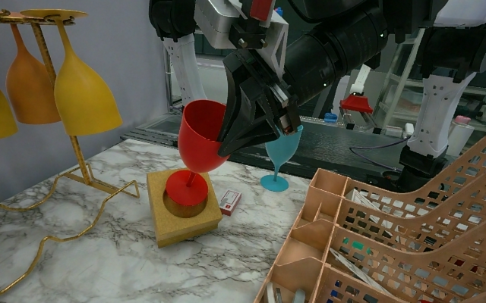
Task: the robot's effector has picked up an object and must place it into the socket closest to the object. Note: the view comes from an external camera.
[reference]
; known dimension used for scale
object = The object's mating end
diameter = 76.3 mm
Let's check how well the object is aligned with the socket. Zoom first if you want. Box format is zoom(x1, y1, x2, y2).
zoom(130, 70, 310, 250)
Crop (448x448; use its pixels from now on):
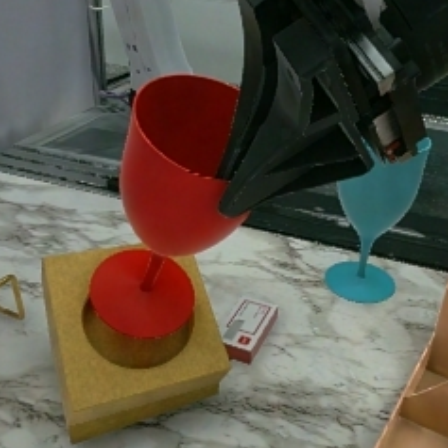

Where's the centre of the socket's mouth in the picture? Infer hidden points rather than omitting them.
[140, 314]

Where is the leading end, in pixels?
[143, 292]

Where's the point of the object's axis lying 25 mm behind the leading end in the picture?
[151, 272]

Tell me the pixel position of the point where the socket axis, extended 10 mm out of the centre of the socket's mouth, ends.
[142, 309]

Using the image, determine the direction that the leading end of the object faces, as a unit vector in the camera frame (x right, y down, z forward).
[-0.39, 0.65, 0.66]

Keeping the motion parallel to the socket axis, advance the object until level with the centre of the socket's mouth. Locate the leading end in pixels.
[141, 298]

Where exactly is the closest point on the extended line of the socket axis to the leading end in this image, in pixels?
[142, 308]

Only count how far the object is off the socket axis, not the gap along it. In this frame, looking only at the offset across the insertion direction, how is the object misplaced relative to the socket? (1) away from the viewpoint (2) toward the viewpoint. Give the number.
1

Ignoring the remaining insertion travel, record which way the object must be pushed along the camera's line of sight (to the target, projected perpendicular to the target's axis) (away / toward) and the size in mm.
Toward, 12.6 mm

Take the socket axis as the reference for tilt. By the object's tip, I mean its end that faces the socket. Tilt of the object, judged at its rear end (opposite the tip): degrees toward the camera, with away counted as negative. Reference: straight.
-7°
